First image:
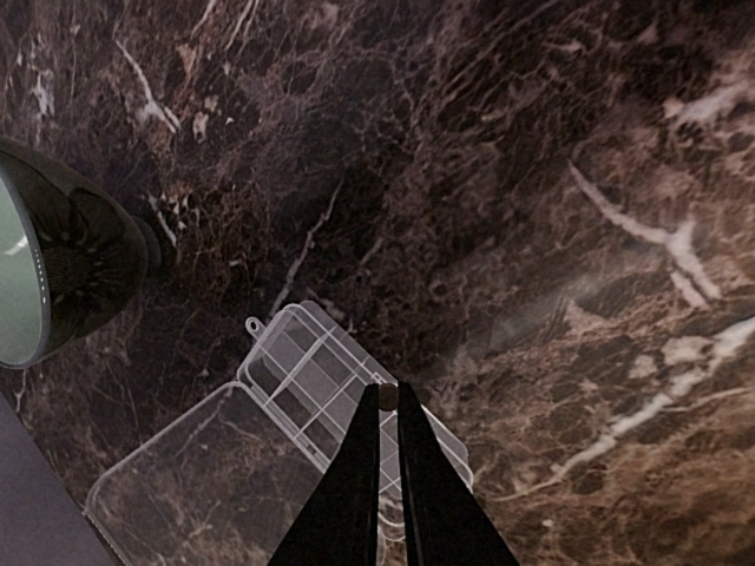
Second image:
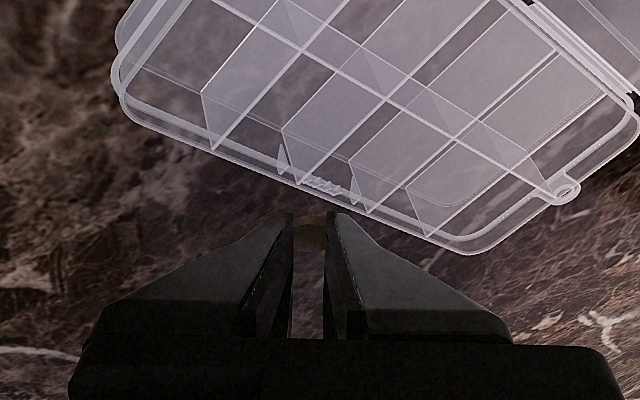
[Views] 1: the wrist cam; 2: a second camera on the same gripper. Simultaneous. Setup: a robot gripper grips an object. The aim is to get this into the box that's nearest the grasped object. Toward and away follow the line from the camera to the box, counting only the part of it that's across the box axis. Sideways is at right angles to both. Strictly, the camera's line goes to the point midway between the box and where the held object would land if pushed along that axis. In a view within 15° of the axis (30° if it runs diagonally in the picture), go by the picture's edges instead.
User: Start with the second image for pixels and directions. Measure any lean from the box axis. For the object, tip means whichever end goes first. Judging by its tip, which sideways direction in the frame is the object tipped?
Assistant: Right

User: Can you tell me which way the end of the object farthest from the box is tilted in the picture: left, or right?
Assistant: Left

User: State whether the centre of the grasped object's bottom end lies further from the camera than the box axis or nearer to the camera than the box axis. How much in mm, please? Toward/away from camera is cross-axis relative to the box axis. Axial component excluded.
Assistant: Further, 11 mm

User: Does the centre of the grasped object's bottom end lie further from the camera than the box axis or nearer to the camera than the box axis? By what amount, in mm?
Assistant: Further, 11 mm
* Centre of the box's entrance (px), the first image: (356, 411)
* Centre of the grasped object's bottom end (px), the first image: (387, 393)
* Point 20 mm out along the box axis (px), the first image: (338, 445)
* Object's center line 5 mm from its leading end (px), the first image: (387, 400)
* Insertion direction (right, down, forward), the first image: [0.29, -0.17, 0.94]
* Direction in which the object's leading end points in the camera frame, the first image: [0.03, -0.14, 0.99]
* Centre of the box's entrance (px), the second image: (375, 162)
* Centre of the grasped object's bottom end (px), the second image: (310, 224)
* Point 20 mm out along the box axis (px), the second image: (402, 225)
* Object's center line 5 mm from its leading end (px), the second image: (310, 241)
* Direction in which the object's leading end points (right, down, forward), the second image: [0.02, -0.78, 0.62]
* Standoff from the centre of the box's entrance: 3 mm
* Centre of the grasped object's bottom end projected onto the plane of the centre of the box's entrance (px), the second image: (307, 214)
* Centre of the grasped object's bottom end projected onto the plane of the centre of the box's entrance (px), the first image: (389, 388)

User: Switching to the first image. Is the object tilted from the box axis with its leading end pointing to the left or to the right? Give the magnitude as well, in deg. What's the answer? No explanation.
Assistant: Left, 13°

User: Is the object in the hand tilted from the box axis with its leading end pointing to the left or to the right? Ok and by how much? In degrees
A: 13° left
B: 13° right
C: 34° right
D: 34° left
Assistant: A
